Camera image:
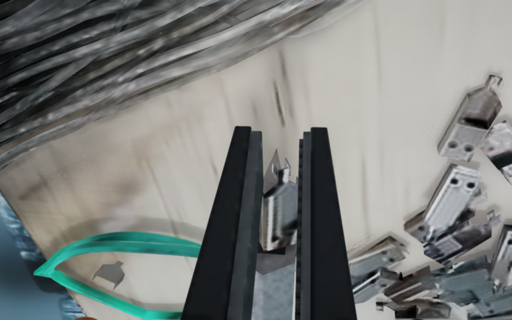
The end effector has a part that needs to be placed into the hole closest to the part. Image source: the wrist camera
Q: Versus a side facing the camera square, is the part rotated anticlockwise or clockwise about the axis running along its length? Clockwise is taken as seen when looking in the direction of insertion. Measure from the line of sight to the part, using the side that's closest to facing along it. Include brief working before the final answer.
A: Across its leading end, its midline runs from (261, 246) to (297, 237)
Square to the camera, that would run from (260, 241) to (298, 242)
So it's rolled about 20° anticlockwise
Final answer: Anticlockwise

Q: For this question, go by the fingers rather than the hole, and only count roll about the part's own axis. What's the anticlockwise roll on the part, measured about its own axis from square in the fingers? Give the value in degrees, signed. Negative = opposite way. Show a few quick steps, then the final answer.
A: Across its leading end, its midline runs from (261, 246) to (297, 237)
Square in the fingers, that would run from (260, 241) to (298, 243)
So it's rolled about 21° anticlockwise
Final answer: 21

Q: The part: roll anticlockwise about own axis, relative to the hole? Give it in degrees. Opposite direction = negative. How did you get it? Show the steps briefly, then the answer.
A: Across its leading end, its midline runs from (261, 246) to (297, 237)
Matched to the hole, that would run from (261, 241) to (298, 243)
So it's rolled about 23° anticlockwise
Final answer: 23

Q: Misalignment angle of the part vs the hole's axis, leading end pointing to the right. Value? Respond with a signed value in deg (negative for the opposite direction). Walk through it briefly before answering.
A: Leading end at (279, 242)
30 mm back along its center line: (280, 176)
If it were straight, that would be at (281, 176)
The difference has a component of 0.5 px to the left
At about 3.46 px/mm, that's 0.5 / 3.46 = 0.1 mm
Its tail end leans asin(0.1 / 30) = 0° that way
Final answer: 0

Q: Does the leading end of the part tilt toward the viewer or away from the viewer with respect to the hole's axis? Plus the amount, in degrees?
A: 0 degrees

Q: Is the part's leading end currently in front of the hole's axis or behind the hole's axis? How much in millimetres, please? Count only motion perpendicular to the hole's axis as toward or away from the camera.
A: In front, 0.1 mm

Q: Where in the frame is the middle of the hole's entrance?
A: (266, 247)

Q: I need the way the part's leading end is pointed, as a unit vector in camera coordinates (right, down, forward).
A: [0.02, 0.73, 0.68]

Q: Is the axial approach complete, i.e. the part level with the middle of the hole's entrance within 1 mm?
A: No

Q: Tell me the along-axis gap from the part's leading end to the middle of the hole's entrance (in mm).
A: 2.8 mm

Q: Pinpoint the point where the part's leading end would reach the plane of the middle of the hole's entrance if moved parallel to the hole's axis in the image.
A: (279, 247)
